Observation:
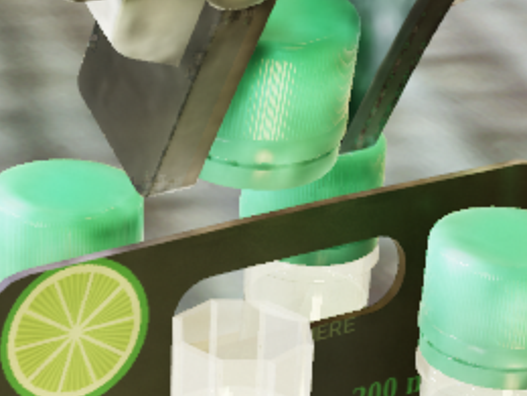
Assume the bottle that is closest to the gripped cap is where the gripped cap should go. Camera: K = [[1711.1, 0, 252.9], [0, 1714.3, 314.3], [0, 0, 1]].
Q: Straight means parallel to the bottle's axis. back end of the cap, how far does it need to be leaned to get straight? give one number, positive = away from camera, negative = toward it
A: +8°
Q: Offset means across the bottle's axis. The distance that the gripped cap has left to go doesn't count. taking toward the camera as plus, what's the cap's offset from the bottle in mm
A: -2.0 mm
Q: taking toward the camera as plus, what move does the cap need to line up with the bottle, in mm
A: +2.0 mm
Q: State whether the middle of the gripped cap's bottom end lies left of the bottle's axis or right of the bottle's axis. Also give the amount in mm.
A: Left, 0.8 mm
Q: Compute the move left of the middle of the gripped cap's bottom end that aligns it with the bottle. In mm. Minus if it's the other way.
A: -0.8
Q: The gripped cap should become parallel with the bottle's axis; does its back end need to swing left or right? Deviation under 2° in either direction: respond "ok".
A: Left
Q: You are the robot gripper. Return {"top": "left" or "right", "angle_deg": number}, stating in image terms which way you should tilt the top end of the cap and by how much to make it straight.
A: {"top": "left", "angle_deg": 5}
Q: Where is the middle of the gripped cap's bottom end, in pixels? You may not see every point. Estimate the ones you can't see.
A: (245, 142)
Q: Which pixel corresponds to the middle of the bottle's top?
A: (242, 330)
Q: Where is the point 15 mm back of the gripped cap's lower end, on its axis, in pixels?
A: (259, 42)
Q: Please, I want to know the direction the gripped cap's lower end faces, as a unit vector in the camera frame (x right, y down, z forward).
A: [-0.13, 0.81, 0.57]
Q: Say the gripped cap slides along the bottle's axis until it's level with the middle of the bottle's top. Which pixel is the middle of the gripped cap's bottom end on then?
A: (237, 324)
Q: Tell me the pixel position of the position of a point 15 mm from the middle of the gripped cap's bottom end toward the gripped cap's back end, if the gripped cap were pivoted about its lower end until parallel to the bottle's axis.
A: (250, 35)
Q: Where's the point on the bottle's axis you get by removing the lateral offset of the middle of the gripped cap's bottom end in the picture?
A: (250, 147)
